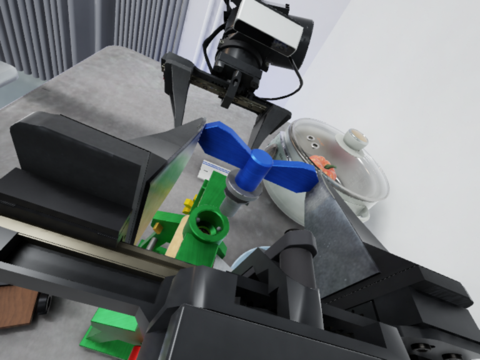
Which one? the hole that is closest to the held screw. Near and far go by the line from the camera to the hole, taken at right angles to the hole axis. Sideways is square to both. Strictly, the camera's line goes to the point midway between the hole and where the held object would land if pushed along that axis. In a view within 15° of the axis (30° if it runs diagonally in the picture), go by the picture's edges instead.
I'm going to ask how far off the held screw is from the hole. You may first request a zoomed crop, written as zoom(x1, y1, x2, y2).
zoom(190, 150, 290, 250)
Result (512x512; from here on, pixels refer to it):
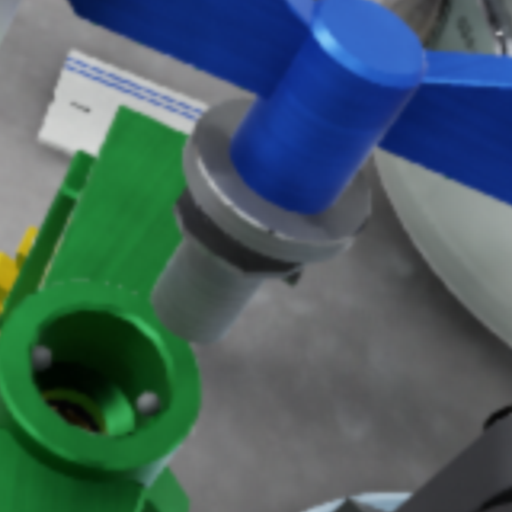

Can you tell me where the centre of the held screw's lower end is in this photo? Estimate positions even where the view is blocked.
[187, 314]

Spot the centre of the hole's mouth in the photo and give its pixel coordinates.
[102, 366]

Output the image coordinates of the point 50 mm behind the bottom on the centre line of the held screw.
[362, 49]

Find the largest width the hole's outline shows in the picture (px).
144 px

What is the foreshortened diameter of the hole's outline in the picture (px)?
118 px

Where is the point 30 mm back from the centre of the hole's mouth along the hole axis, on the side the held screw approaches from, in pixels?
[181, 239]

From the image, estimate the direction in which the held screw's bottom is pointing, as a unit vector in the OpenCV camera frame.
[-0.42, 0.67, 0.61]

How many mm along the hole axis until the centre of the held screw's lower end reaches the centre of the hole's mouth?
11 mm

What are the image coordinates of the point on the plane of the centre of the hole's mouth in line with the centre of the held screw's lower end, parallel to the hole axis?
[160, 355]

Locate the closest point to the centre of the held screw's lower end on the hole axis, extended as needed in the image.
[128, 324]

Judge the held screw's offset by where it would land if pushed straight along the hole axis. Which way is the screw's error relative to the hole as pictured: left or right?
Right

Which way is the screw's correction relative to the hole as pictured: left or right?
Left

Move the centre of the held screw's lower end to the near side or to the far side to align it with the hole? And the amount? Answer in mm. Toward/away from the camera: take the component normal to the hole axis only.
near side, 7 mm

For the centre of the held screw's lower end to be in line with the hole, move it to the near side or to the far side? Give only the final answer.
near side

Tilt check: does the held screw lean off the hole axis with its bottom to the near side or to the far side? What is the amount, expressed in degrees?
near side, 4°
